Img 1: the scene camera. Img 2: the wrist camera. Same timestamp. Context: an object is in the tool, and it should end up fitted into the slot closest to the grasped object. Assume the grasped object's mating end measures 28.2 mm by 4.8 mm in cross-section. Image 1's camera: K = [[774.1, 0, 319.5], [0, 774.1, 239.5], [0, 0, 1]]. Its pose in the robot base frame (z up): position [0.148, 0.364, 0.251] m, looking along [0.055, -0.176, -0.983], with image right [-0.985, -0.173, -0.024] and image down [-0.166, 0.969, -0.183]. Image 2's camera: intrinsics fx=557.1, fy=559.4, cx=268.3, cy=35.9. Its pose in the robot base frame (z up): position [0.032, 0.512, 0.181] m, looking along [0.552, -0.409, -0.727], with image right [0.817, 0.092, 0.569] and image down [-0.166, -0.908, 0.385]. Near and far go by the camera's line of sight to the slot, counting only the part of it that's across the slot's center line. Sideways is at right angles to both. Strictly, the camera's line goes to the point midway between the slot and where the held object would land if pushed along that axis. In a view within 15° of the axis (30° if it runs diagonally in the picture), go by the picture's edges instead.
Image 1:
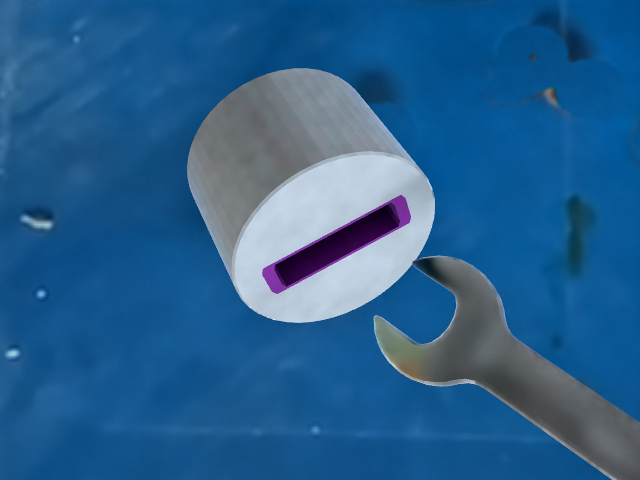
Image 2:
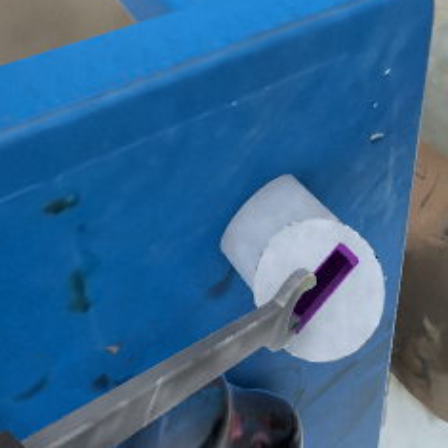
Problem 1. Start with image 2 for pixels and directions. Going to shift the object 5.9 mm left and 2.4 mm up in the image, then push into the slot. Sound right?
No. That move goes the wrong way. Tilt the object's rear end 25 degrees right and 7 degrees up in the image, pivoting on its leading end. Twist it 18 degrees clockwise, as seen from its rear end. Move the object 5.9 mm right and 2.4 mm up in the image. Then slide it straight in.
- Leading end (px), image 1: [395, 290]
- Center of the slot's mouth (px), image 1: [338, 245]
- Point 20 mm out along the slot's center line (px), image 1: [374, 303]
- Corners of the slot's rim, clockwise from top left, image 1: [272, 266], [393, 201], [401, 224], [284, 288]
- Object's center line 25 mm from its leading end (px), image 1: [487, 354]
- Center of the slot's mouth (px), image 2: [318, 287]
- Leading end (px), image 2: [303, 300]
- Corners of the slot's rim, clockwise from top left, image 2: [337, 248], [354, 264], [299, 328], [282, 310]
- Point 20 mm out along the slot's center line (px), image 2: [319, 293]
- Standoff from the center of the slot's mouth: 17.7 mm
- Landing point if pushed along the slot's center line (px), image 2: [304, 294]
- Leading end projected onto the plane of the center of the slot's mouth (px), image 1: [362, 240]
